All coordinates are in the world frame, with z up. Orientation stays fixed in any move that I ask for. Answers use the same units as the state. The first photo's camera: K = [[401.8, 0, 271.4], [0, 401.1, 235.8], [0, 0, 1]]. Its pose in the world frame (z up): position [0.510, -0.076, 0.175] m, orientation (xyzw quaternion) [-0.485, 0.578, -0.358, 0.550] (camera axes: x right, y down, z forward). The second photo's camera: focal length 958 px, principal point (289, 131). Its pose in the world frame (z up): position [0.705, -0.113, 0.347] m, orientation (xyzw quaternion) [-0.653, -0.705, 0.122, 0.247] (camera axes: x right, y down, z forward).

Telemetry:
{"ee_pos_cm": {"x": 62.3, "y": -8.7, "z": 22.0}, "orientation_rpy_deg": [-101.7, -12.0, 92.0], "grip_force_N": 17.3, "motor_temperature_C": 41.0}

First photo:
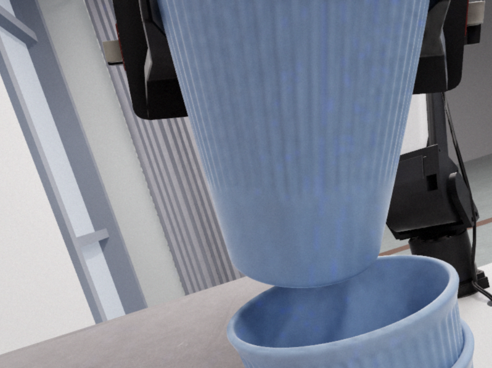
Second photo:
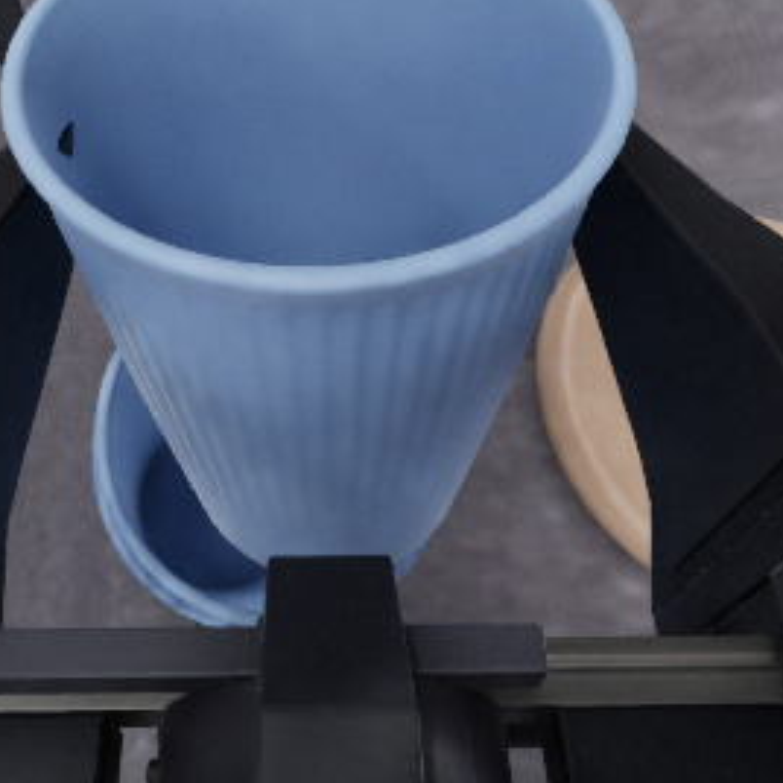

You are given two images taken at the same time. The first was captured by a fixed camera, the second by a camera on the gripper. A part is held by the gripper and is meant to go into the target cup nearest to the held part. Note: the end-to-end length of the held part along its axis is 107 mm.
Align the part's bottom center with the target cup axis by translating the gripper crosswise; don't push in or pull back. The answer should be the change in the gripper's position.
{"x": -0.8, "y": -0.7, "z": 0.0}
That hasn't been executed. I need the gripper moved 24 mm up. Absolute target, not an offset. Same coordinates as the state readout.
{"x": 62.3, "y": -8.7, "z": 24.4}
